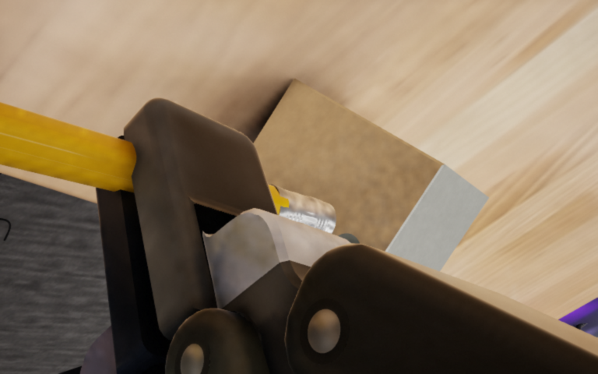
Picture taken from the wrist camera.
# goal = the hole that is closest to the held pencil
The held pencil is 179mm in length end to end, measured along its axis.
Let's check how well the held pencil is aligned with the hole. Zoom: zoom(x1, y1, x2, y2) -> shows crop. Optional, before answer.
zoom(258, 34, 598, 374)
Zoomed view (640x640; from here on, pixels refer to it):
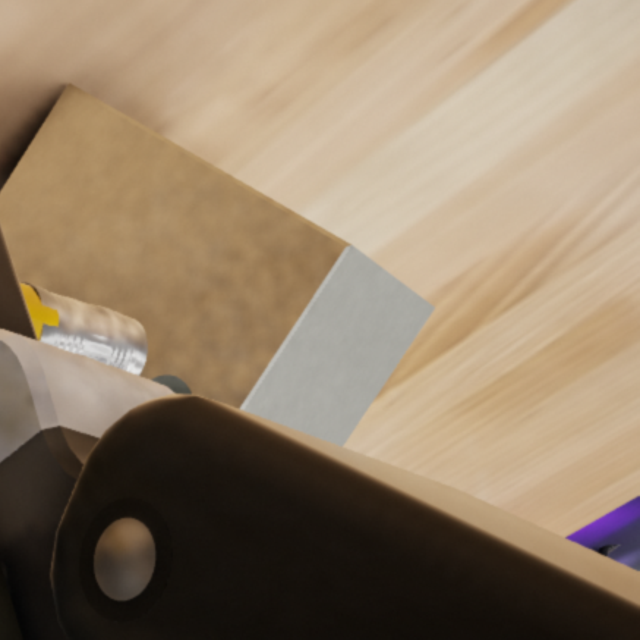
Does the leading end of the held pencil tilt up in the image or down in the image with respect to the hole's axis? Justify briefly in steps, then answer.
Leading end at (120, 353)
10 mm back along its center line: (55, 335)
If it were straight, that would be at (59, 322)
The difference has a component of 12.8 px down in the image
At about 10.37 px/mm, that's 12.8 / 10.37 = 1.2 mm
Its back end leans asin(1.2 / 10) = 7° that way, so its leading end points up in the image
=> Up
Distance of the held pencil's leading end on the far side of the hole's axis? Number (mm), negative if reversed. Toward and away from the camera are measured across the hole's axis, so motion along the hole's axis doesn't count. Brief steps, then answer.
Leading end at (120, 353), hole at (160, 412)
Gap along the axis ≈ 34.6 mm
Pushed straight in, it lands at (289, 436)
Its miss has a component of 127.4 px closer to the camera
Scale that way ≈ 6.47 px/mm
Offset = 127.4 / 6.47 = 19.7 mm
=> -19.7
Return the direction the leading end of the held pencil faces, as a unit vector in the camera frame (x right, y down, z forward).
[0.66, 0.21, 0.73]
